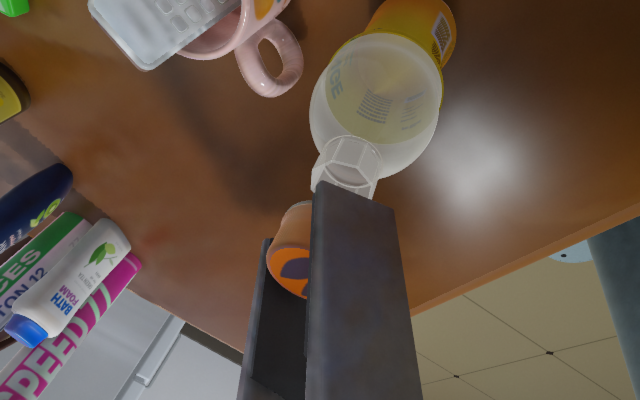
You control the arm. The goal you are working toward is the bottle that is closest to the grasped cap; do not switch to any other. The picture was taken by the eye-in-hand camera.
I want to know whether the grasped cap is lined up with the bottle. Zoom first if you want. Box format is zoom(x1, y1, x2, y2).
zoom(190, 110, 400, 320)
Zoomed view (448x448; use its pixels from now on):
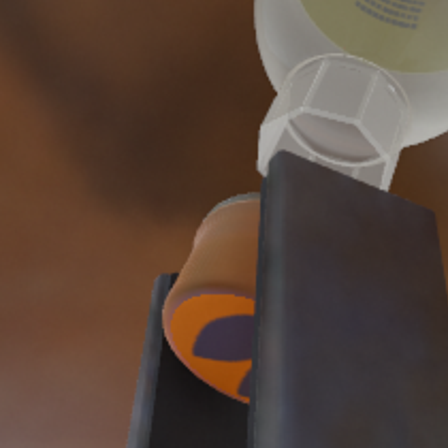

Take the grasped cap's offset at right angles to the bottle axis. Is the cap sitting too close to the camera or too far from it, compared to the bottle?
Too far

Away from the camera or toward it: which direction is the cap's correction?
Toward the camera.

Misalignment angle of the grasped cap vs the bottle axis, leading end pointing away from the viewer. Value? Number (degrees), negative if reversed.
0.4
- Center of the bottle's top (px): (322, 166)
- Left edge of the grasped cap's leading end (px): (201, 227)

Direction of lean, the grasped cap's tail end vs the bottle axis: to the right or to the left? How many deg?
2.6 degrees left
